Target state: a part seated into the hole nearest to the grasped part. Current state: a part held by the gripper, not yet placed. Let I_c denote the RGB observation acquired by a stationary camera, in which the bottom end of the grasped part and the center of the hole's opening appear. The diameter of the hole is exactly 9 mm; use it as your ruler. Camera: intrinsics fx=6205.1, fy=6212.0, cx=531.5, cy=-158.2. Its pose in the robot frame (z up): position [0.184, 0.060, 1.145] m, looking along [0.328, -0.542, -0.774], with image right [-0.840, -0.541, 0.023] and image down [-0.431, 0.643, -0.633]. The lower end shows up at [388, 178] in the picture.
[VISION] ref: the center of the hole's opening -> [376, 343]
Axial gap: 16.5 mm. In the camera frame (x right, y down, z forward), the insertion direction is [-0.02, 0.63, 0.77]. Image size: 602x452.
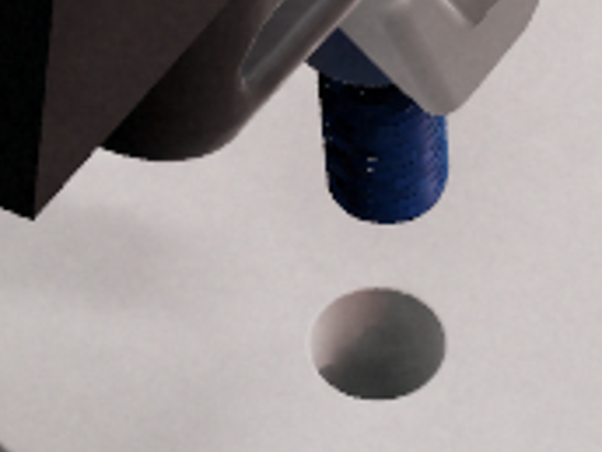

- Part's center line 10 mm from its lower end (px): [381, 93]
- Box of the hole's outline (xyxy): [310, 288, 443, 398]
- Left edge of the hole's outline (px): [309, 342]
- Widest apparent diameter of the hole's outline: 134 px
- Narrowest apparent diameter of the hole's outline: 110 px
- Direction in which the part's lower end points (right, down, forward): [0.02, 0.58, 0.81]
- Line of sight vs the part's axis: 32.8°
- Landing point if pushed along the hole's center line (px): [387, 322]
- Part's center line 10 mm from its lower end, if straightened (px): [389, 85]

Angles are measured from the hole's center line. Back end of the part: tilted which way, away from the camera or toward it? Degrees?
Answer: Toward the camera, 3.5°

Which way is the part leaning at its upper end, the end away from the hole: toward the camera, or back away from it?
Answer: Toward the camera

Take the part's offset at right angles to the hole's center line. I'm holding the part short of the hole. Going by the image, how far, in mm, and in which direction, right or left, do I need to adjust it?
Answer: 1 mm, left

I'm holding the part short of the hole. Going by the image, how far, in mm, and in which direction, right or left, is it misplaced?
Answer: 1 mm, right

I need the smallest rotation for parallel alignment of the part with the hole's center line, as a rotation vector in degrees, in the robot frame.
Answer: [4, 0, 0]

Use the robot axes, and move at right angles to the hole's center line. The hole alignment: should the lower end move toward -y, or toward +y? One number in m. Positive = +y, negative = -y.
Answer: 0.002

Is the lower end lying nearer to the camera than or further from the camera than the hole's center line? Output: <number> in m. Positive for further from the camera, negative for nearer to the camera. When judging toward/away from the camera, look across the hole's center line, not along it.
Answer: 0.002

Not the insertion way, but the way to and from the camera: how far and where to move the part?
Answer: 2 mm closer to the camera

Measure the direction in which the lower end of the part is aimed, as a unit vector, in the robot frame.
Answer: [-0.01, -0.08, -1.00]

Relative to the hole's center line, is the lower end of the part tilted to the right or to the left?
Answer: Right

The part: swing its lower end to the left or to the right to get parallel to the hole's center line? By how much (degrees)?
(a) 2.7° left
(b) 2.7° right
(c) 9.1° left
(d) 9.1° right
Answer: a
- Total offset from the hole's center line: 0.002 m
